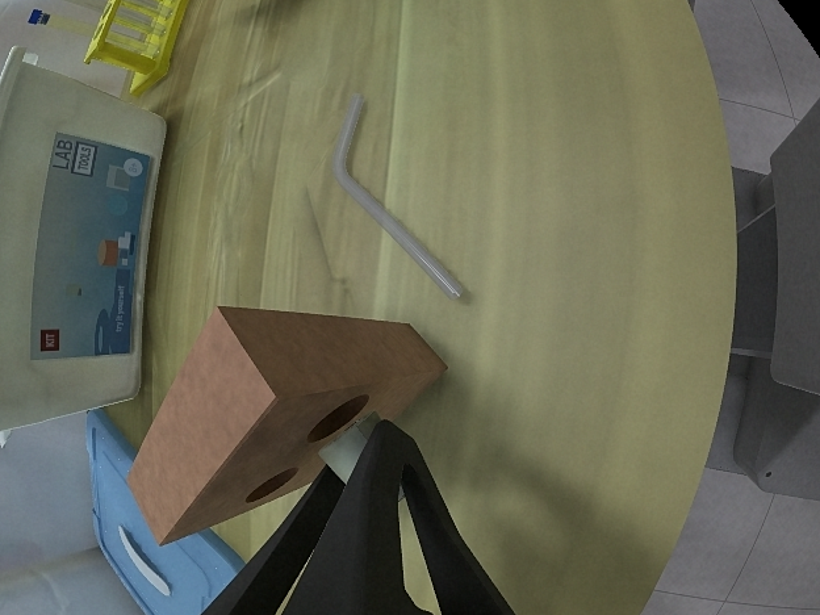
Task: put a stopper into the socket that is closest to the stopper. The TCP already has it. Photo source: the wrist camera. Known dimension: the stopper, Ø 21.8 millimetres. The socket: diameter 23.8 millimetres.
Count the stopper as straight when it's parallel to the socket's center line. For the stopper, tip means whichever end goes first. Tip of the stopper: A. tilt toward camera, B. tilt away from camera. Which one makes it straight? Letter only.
B
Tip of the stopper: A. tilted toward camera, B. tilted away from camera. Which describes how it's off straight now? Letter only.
A
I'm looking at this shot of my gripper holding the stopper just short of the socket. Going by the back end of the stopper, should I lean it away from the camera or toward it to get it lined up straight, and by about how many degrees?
Toward the camera, 14.1°
